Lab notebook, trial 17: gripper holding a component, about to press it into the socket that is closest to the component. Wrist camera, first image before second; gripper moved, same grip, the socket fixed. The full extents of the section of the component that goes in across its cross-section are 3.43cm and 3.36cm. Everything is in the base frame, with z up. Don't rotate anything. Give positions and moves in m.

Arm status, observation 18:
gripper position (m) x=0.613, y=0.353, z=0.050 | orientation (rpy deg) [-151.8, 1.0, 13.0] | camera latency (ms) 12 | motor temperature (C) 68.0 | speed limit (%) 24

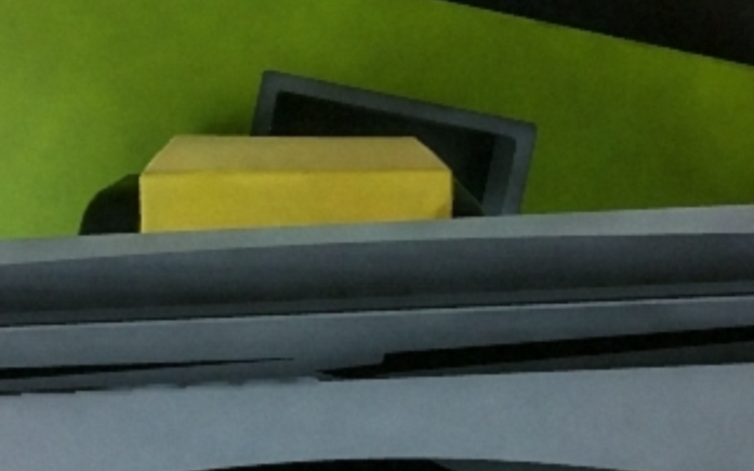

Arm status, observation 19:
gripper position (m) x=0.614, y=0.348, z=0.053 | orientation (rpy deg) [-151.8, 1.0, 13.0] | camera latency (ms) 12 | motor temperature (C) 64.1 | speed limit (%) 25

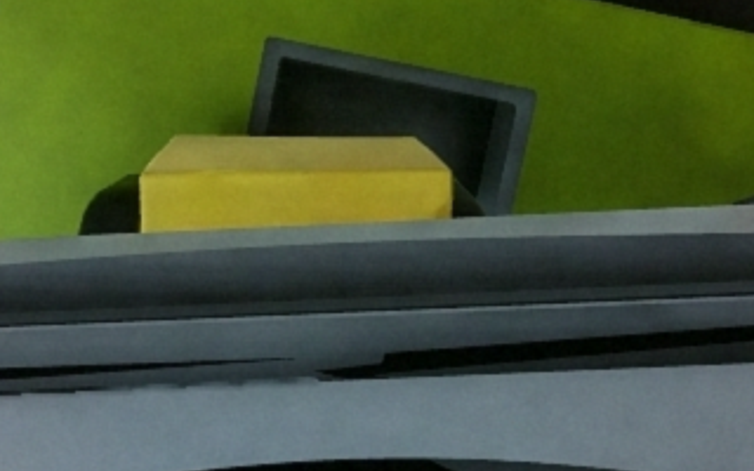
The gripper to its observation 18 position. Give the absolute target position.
x=0.613, y=0.353, z=0.050
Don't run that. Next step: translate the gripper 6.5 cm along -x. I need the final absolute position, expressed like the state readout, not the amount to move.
x=0.549, y=0.348, z=0.053
